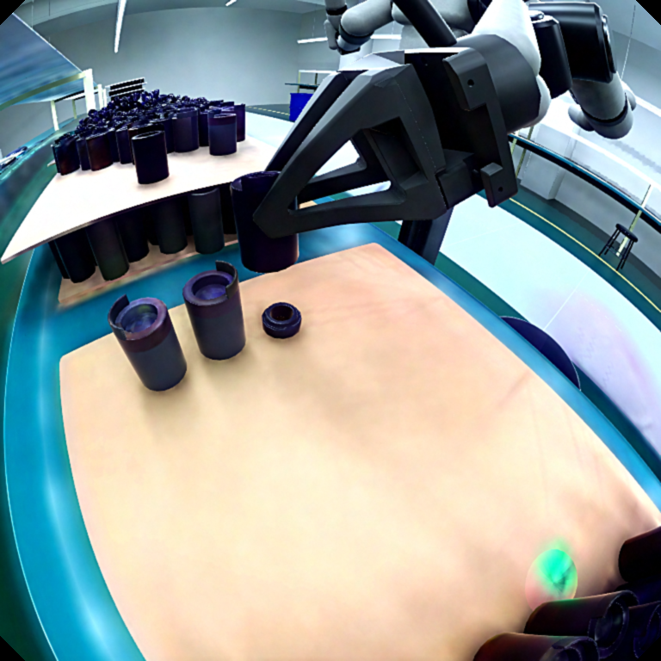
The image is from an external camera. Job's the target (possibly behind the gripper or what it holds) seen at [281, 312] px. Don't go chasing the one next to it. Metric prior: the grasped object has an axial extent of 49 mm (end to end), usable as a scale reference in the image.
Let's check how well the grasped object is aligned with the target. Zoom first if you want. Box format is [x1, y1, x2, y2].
[130, 70, 410, 350]
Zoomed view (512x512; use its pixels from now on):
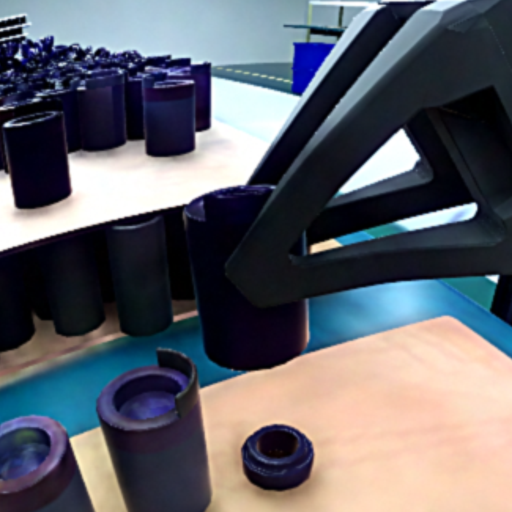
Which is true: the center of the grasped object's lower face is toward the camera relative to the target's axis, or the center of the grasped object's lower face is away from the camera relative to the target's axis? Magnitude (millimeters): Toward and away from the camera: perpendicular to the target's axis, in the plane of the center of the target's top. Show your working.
Bottom at (256, 342), target at (277, 443)
Gap along the axis ≈ 41.1 mm
Pushed straight on, it lands at (259, 445)
Its miss has a component of 1.8 px toward the camera
Scale that way ≈ 2.03 px/mm
Offset = 1.8 / 2.03 = 0.9 mm
So: Toward, 0.9 mm
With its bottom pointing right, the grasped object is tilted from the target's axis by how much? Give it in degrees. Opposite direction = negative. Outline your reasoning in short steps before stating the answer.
Bottom at (256, 342)
30 mm back along its center line: (247, 247)
If it were straight, that would be at (255, 247)
The difference has a component of 8.1 px left
At about 3.84 px/mm, that's 8.1 / 3.84 = 2.1 mm
Its rear end leans asin(2.1 / 30) = 4° that way, so its bottom points right
So: +4
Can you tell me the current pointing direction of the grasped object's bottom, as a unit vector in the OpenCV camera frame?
[-0.03, 0.69, 0.72]
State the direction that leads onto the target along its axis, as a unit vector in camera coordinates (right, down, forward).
[-0.10, 0.69, 0.72]
